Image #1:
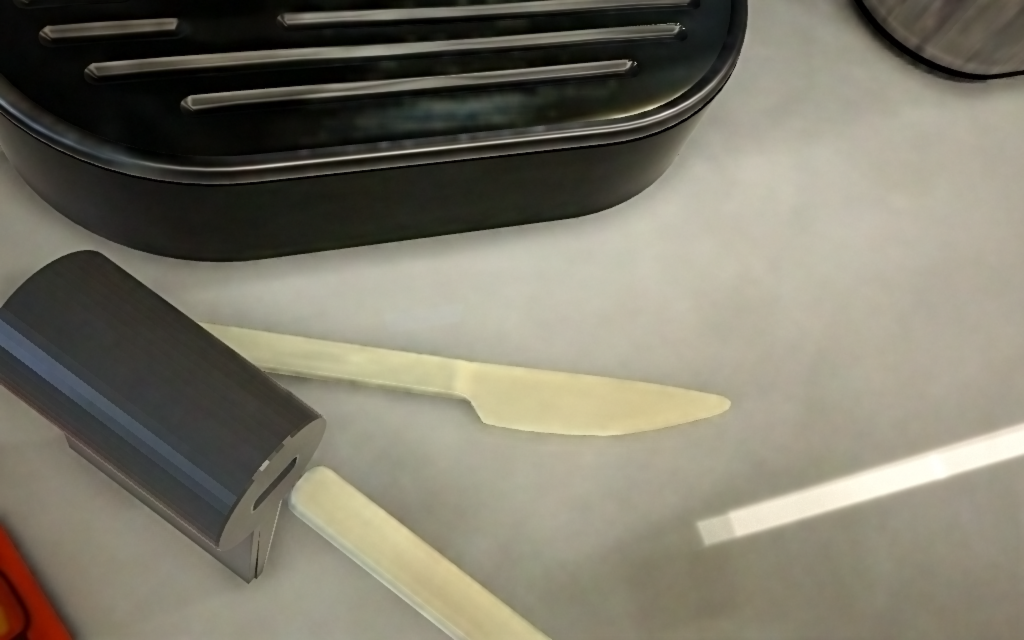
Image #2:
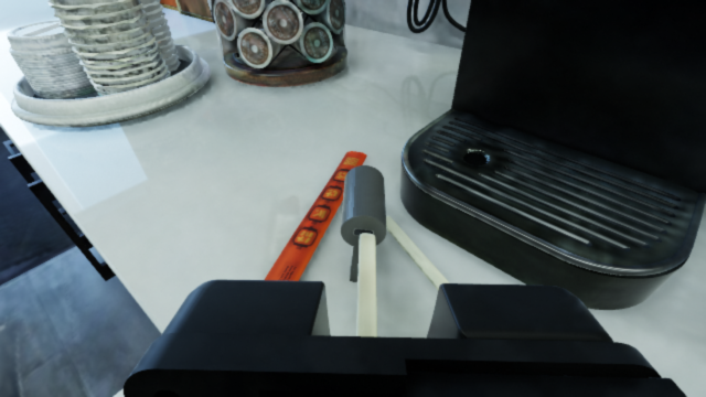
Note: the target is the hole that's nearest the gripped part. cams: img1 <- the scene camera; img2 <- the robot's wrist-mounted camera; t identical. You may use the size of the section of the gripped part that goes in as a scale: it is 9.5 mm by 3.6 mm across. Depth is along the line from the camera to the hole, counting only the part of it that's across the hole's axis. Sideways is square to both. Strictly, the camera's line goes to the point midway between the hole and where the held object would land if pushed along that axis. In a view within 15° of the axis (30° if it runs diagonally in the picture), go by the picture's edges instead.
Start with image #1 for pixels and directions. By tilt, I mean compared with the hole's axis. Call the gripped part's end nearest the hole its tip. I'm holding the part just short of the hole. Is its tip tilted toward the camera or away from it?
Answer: Toward the camera.
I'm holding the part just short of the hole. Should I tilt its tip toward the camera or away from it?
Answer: Away from the camera.
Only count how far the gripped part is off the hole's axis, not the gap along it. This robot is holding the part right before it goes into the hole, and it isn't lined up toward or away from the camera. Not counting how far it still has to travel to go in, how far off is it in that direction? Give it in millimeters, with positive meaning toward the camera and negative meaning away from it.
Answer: +1.7 mm
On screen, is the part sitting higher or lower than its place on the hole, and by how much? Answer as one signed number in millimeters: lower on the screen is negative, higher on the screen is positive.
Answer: +2.7 mm
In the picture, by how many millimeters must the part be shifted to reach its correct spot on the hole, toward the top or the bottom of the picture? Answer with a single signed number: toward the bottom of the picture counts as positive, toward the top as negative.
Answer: +2.7 mm
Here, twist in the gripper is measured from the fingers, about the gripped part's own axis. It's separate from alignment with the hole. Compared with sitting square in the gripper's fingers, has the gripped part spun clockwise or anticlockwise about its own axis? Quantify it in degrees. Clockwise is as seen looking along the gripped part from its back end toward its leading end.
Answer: clockwise, 8 deg
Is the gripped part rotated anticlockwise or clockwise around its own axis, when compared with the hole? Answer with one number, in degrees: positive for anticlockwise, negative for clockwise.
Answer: 0
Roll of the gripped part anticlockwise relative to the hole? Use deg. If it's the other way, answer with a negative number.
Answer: 0
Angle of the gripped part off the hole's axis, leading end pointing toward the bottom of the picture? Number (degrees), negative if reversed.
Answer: -1
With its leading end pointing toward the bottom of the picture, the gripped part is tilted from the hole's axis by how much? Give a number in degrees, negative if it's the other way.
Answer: -1
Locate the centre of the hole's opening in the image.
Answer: (275, 483)
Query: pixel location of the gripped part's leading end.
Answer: (299, 480)
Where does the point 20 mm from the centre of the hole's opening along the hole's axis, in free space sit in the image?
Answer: (370, 554)
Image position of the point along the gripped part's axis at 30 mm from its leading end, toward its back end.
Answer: (441, 591)
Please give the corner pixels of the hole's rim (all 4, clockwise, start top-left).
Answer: (297, 454), (295, 466), (252, 513), (253, 501)
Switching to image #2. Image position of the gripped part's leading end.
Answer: (367, 234)
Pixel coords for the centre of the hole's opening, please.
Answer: (363, 232)
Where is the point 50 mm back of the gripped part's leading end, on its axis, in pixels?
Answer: (366, 316)
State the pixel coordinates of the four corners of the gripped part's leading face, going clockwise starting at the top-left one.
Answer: (360, 231), (375, 233), (374, 236), (359, 235)
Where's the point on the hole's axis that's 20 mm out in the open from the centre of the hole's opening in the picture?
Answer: (363, 259)
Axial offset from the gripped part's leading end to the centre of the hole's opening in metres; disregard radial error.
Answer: 0.0033 m
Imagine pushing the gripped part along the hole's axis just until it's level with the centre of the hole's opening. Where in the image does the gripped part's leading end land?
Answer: (367, 230)
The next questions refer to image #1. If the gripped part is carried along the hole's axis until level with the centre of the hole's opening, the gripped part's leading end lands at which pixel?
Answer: (284, 469)
